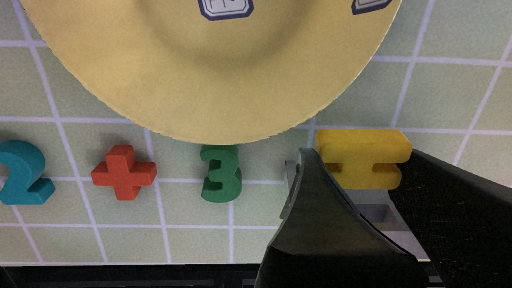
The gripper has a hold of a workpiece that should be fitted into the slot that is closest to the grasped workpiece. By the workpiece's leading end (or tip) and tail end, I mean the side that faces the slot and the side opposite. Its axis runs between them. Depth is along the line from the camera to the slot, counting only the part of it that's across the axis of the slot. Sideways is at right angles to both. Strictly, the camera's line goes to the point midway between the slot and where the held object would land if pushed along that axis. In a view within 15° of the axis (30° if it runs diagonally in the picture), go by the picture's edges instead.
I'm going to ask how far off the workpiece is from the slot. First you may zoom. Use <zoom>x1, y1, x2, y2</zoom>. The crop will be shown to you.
<zoom>260, 70, 460, 270</zoom>
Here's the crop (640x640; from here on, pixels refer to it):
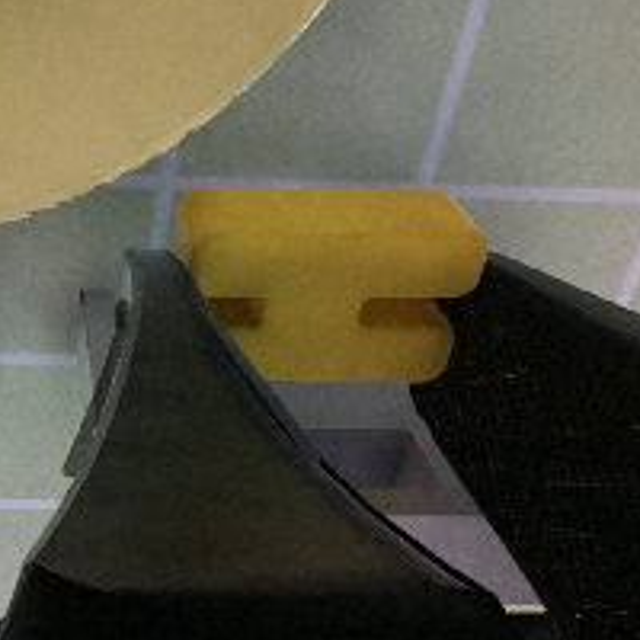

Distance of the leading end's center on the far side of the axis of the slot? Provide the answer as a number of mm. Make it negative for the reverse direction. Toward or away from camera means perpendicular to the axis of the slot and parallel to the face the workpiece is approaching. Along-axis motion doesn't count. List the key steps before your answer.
Leading end at (293, 355), slot at (301, 457)
Gap along the axis ≈ 18.6 mm
Pushed straight in, it lands at (273, 462)
Its miss has a component of 12.1 px toward the camera
Scale that way ≈ 4.65 px/mm
Offset = 12.1 / 4.65 = 2.6 mm
Final answer: -2.6

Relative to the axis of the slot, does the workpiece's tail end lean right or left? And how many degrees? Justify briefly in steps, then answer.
Leading end at (293, 355)
20 mm back along its center line: (325, 227)
If it were straight, that would be at (318, 220)
The difference has a component of 8.3 px right
At about 8.96 px/mm, that's 8.3 / 8.96 = 0.9 mm
Its tail end leans asin(0.9 / 20) = 3° that way, so its leading end points left
Final answer: right, 3°

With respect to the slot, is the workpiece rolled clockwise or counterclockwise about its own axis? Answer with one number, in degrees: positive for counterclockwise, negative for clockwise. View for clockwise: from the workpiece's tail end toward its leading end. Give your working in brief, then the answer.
Across its leading end, its midline runs from (166, 354) to (421, 356)
Matched to the slot, that would run from (166, 354) to (421, 356)
So it's rolled about 0°
Final answer: 0

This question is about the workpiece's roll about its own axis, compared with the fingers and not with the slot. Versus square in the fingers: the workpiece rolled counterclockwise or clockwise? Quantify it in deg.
clockwise, 3°

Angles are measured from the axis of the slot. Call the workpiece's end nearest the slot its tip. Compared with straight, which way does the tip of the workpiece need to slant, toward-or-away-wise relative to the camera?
Toward the camera

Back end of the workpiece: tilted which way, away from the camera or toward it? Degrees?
Toward the camera, 4°

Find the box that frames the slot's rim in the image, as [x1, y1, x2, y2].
[171, 428, 444, 488]

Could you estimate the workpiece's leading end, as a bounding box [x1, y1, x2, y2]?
[160, 328, 438, 385]

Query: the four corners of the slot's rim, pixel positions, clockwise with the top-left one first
(171, 428), (408, 428), (444, 488), (186, 487)

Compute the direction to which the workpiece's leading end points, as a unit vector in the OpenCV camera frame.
[0.01, 0.84, 0.55]

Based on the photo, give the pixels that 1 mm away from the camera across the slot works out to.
4.6

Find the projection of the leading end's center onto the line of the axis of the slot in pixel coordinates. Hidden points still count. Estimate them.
(323, 350)

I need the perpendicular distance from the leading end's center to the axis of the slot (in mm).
4.4 mm

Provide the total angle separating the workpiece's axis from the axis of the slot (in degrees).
5°
